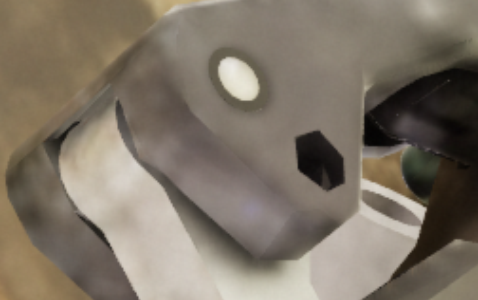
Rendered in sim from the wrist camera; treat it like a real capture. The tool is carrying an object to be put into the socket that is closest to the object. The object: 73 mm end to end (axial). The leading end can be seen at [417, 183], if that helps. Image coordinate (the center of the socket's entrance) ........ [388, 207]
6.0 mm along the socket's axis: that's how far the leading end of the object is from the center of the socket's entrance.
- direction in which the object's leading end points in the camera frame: [-0.67, 0.69, 0.27]
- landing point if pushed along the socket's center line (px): [401, 216]
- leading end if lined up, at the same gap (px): [404, 174]
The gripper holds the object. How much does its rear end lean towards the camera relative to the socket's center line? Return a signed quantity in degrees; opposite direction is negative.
12.4
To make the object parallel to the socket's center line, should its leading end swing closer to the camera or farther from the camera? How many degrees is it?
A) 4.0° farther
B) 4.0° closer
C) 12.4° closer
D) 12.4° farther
C
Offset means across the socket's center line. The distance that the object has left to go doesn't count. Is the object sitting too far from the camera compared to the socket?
No
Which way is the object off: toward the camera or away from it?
Toward the camera, 2.5 mm.
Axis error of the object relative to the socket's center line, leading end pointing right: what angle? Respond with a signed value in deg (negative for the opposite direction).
-18.9
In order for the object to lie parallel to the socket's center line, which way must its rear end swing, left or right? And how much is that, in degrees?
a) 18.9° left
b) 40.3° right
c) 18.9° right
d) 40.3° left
a
